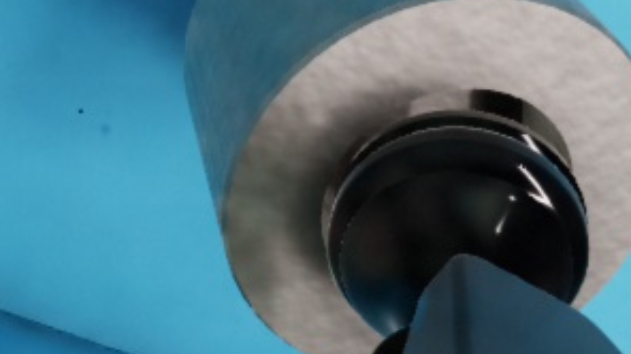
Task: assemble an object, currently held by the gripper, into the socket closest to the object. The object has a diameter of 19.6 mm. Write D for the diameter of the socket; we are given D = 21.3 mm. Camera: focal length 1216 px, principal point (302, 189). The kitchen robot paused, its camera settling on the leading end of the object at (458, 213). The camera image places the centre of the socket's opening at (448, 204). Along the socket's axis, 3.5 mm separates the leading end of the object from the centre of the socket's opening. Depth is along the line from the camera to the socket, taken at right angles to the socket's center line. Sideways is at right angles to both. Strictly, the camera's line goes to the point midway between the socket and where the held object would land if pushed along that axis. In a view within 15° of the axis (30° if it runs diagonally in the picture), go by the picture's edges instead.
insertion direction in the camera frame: [-0.20, -0.53, 0.83]
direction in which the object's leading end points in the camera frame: [0.14, -0.54, 0.83]
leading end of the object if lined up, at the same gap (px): (461, 228)
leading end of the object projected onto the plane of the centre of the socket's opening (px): (445, 189)
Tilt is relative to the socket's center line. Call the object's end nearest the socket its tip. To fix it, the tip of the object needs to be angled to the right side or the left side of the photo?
It needs to be angled to the left side.
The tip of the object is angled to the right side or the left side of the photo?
It is angled to the right side.
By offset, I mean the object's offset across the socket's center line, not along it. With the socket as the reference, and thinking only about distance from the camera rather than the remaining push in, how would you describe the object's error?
Closer to the camera than the target
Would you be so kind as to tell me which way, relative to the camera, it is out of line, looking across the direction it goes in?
Toward the camera
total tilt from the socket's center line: 20 deg
